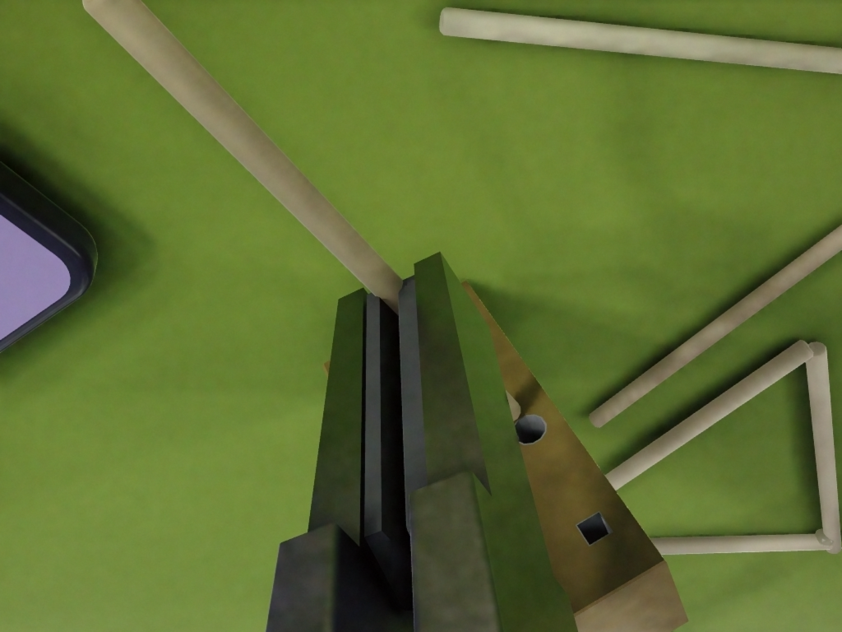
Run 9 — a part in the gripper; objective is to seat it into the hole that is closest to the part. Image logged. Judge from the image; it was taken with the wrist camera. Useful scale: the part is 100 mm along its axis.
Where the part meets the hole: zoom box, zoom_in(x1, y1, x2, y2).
zoom_in(440, 350, 560, 470)
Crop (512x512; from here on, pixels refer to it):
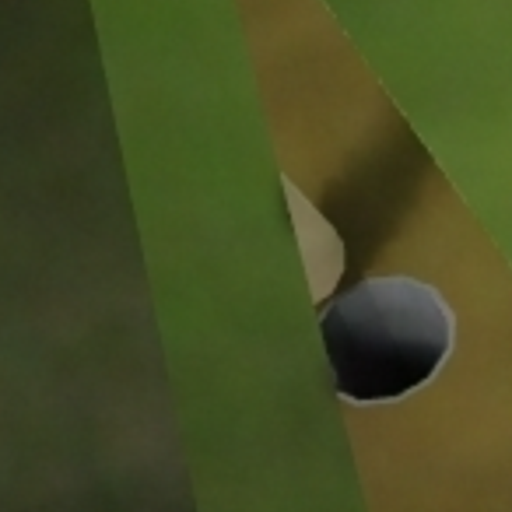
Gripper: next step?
Tilt the part's rear end 9° right and 9° away from the camera, pivoting on its leading end. Move the part 0.002 m right and 0.005 m towards the camera. Then slide it straight in.
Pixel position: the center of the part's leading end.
x=302, y=268
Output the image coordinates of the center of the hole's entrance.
x=380, y=339
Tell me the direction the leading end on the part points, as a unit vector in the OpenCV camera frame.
[0.44, 0.46, 0.77]
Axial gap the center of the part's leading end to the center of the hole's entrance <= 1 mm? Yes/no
yes
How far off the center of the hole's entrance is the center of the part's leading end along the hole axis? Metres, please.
0.001 m
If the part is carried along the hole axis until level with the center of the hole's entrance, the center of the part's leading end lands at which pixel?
x=306, y=277
